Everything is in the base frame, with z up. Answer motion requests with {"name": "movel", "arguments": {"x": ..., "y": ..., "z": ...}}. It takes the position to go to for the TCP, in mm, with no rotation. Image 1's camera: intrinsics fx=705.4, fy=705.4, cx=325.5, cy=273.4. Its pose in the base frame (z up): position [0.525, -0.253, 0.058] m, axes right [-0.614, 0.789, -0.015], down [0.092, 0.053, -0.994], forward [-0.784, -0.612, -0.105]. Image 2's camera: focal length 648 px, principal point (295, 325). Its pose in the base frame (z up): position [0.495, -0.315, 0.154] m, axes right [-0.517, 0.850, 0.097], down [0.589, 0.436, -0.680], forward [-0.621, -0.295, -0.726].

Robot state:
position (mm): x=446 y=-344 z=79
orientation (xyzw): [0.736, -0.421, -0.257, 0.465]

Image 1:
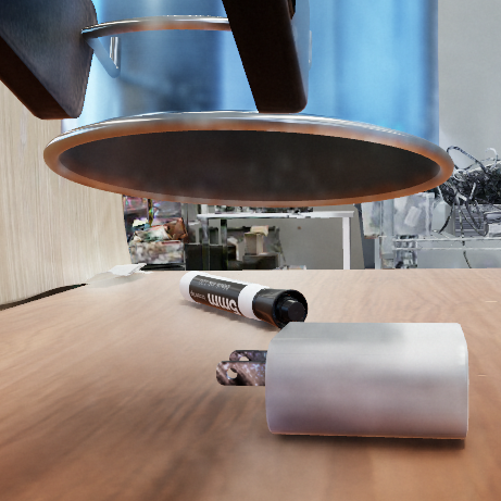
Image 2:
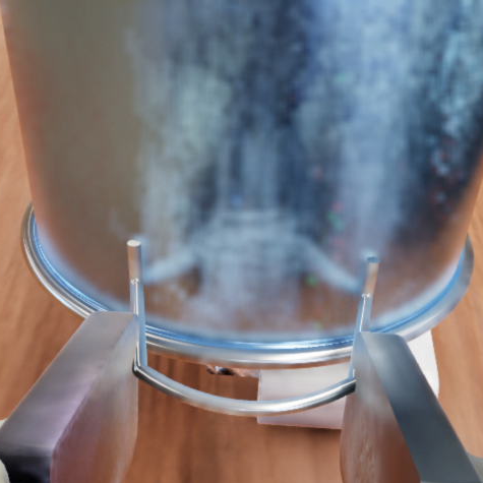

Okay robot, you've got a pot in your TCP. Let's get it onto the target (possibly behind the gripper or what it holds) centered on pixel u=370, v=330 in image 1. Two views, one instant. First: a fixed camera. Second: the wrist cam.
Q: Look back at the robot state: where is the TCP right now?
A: x=446 y=-344 z=79
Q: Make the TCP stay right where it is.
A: {"name": "movel", "arguments": {"x": 446, "y": -344, "z": 79}}
